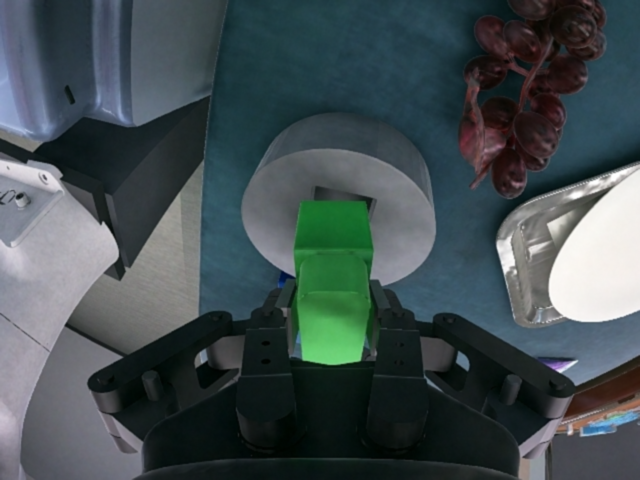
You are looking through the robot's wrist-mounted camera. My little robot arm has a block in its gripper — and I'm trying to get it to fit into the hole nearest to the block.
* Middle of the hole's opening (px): [335, 234]
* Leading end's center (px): [332, 249]
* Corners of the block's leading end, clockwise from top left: [299, 199], [366, 200], [357, 289], [305, 288]
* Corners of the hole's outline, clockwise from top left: [311, 184], [378, 198], [353, 273], [302, 262]
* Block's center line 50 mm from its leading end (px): [332, 325]
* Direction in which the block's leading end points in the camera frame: [0.03, -0.64, 0.77]
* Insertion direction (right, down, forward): [0.18, -0.74, 0.65]
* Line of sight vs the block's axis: 41 degrees
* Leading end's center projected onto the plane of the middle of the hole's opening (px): [335, 233]
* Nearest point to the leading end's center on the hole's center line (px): [332, 251]
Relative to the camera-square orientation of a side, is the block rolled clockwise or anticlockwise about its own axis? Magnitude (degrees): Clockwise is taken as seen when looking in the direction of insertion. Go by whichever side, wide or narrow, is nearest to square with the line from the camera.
Clockwise, 1 degree
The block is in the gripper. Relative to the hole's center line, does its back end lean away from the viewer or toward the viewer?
Toward
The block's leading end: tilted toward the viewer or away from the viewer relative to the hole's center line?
Away
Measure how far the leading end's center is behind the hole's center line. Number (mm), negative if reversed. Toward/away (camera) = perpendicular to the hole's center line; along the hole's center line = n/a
-1.6
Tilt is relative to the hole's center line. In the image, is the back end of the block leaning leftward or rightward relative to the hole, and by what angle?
Rightward, 8°
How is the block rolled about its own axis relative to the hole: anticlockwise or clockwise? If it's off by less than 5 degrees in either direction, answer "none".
Anticlockwise
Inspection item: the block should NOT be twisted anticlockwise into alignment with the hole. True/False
True
